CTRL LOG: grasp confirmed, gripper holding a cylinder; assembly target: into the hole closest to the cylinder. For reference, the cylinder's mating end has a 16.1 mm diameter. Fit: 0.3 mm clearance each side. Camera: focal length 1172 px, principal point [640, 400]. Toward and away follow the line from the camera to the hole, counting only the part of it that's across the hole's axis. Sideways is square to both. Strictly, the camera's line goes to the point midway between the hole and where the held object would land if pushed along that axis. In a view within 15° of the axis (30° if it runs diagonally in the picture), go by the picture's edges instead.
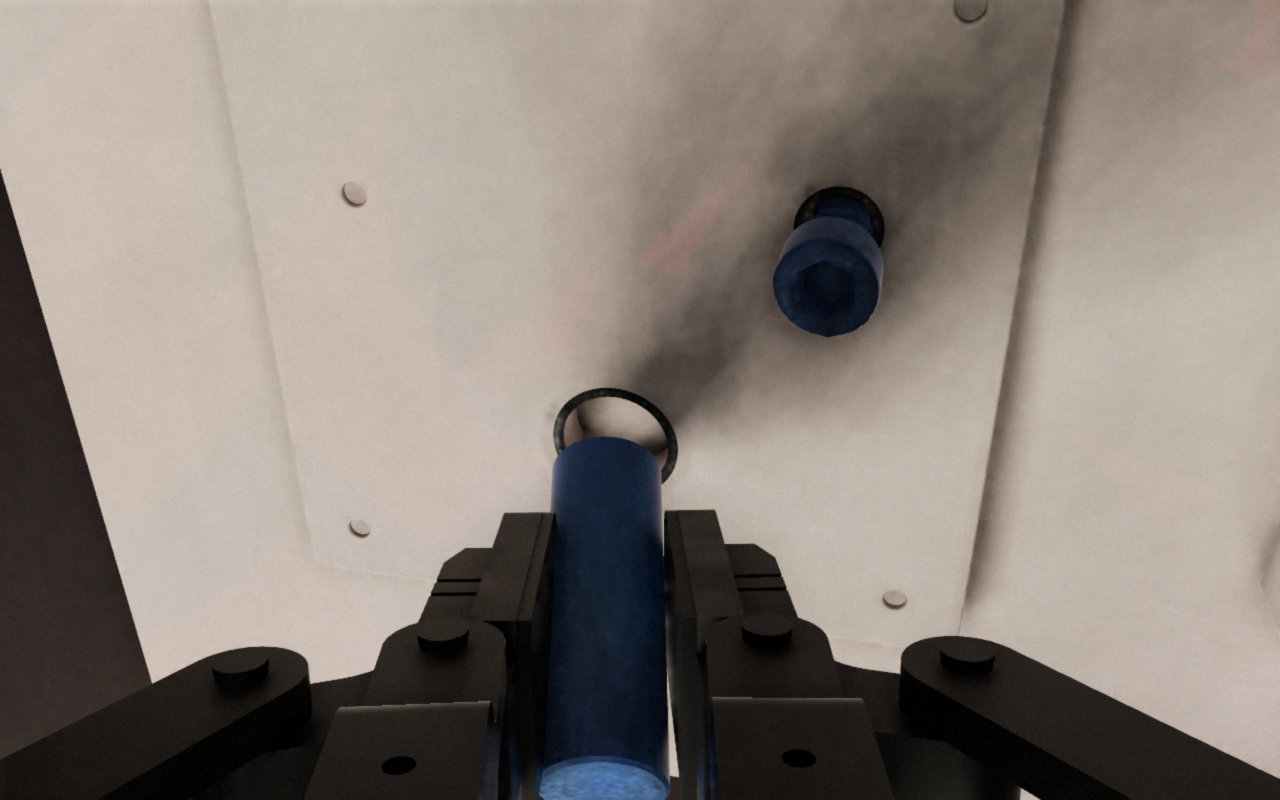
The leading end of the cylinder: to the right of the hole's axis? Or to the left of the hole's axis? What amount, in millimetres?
right, 0.5 mm
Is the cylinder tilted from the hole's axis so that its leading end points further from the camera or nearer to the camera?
nearer
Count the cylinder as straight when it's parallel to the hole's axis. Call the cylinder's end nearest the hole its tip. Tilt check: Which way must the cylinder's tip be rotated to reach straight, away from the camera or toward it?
The tip must be rotated 11° away from the camera.
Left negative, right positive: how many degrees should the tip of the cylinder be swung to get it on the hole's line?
17°
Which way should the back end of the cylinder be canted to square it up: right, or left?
It should be canted left.
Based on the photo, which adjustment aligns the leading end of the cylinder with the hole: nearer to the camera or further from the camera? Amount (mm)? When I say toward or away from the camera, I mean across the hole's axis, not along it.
further, 1.9 mm
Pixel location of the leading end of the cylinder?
[606, 470]
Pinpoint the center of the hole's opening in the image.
[615, 443]
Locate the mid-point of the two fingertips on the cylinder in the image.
[610, 599]
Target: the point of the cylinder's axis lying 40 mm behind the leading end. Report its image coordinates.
[603, 719]
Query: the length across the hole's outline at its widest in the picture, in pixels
108 px
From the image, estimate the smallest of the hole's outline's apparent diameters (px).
88 px
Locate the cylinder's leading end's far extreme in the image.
[589, 502]
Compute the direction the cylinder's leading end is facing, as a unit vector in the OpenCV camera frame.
[-0.01, -0.72, 0.69]
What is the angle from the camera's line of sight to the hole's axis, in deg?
35°
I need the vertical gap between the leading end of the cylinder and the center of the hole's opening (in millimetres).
9.8 mm
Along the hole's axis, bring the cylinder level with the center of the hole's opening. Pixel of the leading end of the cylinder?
[622, 435]
